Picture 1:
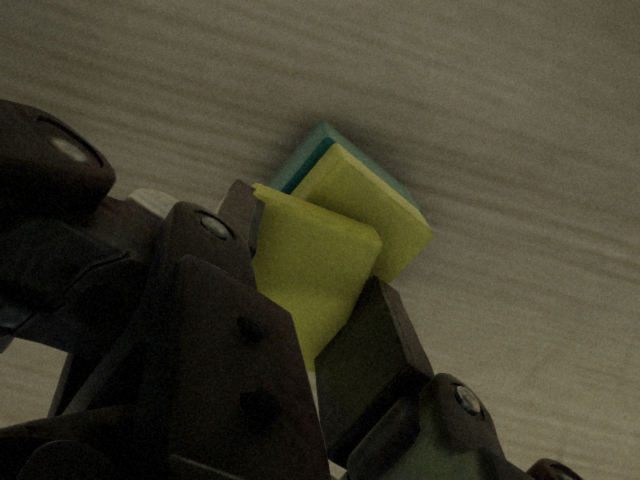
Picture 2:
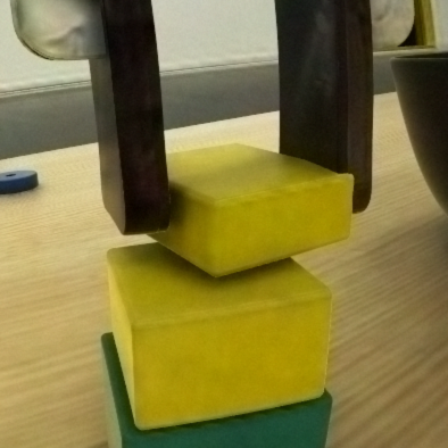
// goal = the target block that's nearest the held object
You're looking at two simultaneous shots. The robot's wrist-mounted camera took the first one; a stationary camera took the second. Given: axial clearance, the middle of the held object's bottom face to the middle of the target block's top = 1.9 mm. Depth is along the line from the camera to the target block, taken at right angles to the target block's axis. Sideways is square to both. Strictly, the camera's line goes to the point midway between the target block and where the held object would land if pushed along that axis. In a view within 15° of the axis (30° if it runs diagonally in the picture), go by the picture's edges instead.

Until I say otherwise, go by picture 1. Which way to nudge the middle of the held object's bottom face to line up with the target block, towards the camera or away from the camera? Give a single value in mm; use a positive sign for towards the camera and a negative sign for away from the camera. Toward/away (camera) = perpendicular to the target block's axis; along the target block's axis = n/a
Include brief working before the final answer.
Picture 1: leading end at [288, 270], target block at [342, 252]
Picture 2: leading end at [229, 229], target block at [206, 265]
Let g be the gap along the axis, d the offset away from picture 1's camera, and s the offset to the right in picture 1
s ≈ -12.2 mm
In picture 1 it looks 1.0 mm out along the axis: 0.41 g + 0.91 d + 0.11 s = 1.0
In picture 2 it looks 5.8 mm out along the axis: 0.94 g + 0.16 d - 0.3 s = 5.8
Solving: g = 2.0 mm, d = 1.7 mm
Answer: 1.7

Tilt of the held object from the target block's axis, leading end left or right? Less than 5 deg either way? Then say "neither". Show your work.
Leading end at [288, 270]
10 mm back along its center line: [289, 288]
If it were straight, that would be at [288, 291]
The difference has a component of 0.6 px right
At about 4.95 px/mm, that's 0.6 / 4.95 = 0.1 mm
Its back end leans asin(0.1 / 10) = 1° that way, so its leading end points left
Answer: neither

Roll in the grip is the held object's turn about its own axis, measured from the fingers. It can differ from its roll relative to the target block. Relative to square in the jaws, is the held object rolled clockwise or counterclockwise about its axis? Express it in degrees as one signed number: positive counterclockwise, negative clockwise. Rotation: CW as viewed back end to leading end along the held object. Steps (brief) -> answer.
Across its leading end, its midline runs from [227, 249] to [347, 291]
Square in the fingers, that would run from [235, 234] to [338, 305]
So it's rolled about 15° counterclockwise
Answer: 15

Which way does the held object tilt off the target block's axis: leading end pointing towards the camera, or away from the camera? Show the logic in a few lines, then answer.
Leading end at [288, 270]
10 mm back along its center line: [289, 288]
If it were straight, that would be at [288, 291]
The difference has a component of 3.3 px towards the camera
At about 4.42 px/mm, that's 3.3 / 4.42 = 0.7 mm
Its back end leans asin(0.7 / 10) = 4° that way, so its leading end points away from the camera
Answer: Away

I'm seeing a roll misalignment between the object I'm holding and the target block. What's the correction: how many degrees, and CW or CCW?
17° CW

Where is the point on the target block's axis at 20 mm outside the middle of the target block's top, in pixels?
[352, 294]

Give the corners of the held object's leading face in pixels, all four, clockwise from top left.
[253, 180], [376, 227], [319, 352], [202, 313]

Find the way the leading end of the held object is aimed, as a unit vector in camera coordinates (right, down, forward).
[-0.07, -0.31, 0.95]

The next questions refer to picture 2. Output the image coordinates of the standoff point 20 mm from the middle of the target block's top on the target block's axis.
[197, 132]

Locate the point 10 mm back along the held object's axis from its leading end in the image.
[229, 171]

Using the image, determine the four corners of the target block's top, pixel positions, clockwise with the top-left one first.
[104, 247], [254, 226], [337, 288], [130, 323]

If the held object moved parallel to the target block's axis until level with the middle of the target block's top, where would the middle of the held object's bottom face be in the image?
[229, 240]

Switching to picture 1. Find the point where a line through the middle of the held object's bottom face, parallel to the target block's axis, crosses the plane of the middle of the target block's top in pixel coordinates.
[288, 267]
